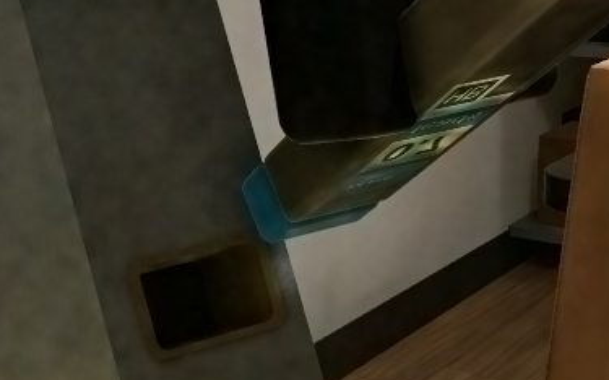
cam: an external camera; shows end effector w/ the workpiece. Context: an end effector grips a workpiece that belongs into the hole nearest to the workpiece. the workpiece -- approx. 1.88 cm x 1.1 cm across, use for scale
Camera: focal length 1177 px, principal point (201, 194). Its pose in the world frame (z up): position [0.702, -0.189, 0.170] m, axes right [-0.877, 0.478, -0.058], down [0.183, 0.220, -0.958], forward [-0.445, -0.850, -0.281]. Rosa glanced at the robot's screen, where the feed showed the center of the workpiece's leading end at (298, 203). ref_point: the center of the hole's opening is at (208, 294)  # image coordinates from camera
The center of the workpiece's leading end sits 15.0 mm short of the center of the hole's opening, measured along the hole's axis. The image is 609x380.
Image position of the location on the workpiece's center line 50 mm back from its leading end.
(476, 43)
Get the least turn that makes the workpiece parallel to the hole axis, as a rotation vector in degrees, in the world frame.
[-12, 0, 0]
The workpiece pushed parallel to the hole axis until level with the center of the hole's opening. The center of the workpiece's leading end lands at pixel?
(255, 221)
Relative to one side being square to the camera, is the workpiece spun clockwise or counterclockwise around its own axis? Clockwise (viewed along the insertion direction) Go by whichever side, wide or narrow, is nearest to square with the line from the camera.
clockwise
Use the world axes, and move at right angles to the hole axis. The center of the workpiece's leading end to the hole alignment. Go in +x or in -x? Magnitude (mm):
+x, 12 mm
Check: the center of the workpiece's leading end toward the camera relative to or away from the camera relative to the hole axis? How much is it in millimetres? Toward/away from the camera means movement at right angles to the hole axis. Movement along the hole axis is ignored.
away, 13 mm
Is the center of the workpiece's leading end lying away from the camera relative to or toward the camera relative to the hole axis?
away
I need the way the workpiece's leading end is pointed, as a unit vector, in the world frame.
[0.00, -0.81, -0.59]
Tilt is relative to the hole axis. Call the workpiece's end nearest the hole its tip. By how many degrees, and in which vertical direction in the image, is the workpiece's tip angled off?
11° down
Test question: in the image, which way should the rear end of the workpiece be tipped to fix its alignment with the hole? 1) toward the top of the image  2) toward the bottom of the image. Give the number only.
2
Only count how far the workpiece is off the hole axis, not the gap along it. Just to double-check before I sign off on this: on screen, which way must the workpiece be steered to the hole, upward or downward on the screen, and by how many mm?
Downward, 9 mm
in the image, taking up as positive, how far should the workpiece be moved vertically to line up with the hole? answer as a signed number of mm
-9 mm
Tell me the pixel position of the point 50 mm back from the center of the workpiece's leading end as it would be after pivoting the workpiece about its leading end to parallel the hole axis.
(503, 121)
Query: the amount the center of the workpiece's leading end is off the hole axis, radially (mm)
15 mm
